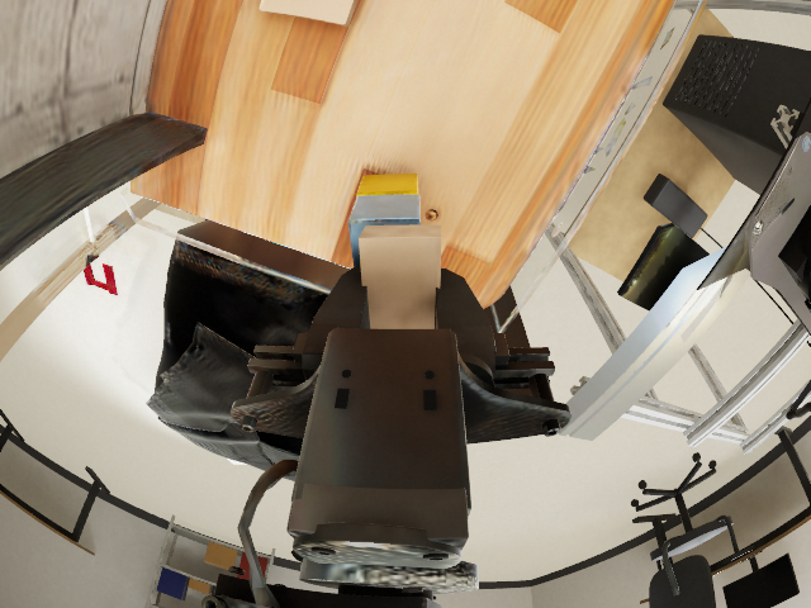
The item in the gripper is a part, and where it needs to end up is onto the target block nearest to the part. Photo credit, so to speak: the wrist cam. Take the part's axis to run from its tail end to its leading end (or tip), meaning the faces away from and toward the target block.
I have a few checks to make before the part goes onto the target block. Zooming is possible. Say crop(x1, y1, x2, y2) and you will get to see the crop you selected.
crop(240, 180, 490, 430)
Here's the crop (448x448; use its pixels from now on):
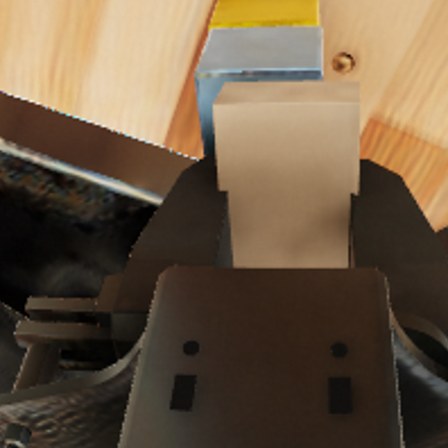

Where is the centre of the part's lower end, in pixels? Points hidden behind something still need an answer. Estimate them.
[294, 204]

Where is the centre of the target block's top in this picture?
[265, 185]

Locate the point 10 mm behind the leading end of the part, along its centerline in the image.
[292, 225]

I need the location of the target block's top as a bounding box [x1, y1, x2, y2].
[191, 68, 326, 278]

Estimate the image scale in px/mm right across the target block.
4.1

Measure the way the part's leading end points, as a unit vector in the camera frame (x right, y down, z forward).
[0.04, -0.50, 0.87]

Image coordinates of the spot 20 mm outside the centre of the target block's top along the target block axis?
[258, 237]

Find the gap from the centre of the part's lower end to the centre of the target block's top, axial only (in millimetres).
7

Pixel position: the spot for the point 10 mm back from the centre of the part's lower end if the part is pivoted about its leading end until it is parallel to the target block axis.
[292, 230]

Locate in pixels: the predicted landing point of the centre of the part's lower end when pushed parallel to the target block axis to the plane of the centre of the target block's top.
[295, 187]

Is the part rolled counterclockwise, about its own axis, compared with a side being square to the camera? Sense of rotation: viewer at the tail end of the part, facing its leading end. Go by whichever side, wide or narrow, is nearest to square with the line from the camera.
yes

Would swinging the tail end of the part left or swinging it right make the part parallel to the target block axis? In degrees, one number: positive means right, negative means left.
1

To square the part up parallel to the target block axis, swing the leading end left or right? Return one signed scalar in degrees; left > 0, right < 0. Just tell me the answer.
1

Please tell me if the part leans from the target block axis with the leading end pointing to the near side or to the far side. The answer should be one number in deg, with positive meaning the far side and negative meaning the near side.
8

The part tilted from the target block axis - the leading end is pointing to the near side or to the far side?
far side

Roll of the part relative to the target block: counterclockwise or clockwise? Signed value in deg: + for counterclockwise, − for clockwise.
-1
